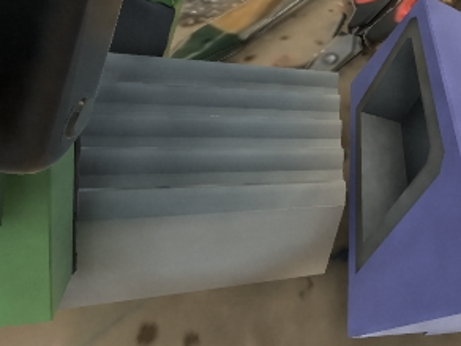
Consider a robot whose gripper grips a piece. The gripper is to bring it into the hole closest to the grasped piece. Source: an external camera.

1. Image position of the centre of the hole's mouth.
(388, 130)
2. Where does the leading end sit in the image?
(331, 165)
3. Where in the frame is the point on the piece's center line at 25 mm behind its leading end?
(222, 167)
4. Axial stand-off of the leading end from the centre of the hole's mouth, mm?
8.1 mm
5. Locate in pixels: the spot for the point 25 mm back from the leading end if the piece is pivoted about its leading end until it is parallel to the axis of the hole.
(227, 146)
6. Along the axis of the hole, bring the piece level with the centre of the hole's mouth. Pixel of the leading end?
(359, 170)
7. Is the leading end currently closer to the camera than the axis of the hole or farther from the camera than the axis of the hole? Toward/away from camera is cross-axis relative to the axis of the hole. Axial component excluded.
farther
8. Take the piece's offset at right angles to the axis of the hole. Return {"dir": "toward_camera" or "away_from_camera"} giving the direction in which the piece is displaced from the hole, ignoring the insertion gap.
{"dir": "away_from_camera"}
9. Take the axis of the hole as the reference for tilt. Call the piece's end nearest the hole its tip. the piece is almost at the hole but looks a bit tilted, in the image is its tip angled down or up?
its tip is angled up.
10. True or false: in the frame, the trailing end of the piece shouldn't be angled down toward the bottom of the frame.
True
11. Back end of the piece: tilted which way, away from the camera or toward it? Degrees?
Away from the camera, 9.5°
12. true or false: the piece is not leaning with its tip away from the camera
true
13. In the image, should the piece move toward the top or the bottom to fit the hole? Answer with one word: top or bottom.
top
